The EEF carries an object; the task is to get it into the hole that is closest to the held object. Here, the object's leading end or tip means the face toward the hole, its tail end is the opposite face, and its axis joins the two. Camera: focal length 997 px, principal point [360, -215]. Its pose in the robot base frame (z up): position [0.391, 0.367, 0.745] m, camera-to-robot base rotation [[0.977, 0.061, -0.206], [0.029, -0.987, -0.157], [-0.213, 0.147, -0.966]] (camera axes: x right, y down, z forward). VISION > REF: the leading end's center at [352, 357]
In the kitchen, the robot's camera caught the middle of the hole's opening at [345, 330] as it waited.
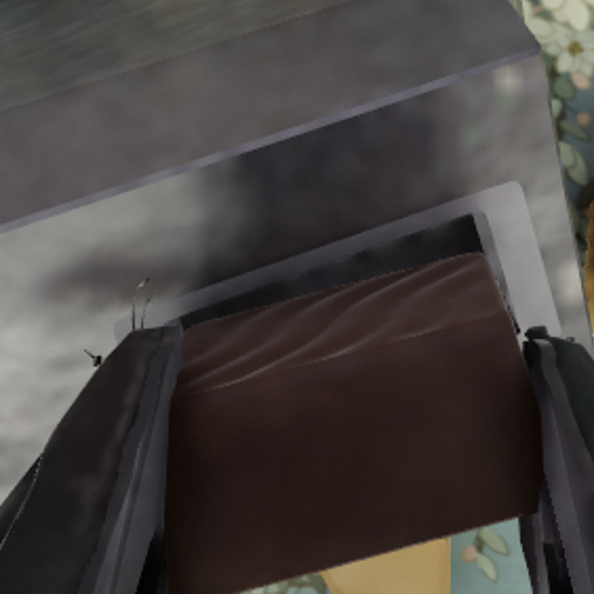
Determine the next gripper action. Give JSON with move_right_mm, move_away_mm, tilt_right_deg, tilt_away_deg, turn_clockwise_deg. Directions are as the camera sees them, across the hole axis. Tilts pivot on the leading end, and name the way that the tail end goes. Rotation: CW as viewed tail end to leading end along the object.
{"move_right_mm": 0.0, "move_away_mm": 1.9, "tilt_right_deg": 6, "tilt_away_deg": 29, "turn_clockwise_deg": -2}
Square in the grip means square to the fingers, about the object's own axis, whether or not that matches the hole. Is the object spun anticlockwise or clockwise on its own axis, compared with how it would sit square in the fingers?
Anticlockwise
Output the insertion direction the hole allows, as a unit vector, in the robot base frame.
[-0.42, 0.14, -0.89]
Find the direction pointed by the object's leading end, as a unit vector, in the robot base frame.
[-0.19, -0.31, -0.93]
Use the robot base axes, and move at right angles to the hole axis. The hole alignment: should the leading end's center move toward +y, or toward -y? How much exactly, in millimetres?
2 mm -y
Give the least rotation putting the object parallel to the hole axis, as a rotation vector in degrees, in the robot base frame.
[24, 14, -10]
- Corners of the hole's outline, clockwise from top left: [150, 326], [493, 204], [521, 334], [200, 454]
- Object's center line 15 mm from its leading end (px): [350, 425]
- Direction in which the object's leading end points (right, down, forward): [0.00, 0.16, 0.99]
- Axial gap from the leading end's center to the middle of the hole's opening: 5 mm
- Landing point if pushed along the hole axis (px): [342, 317]
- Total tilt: 30°
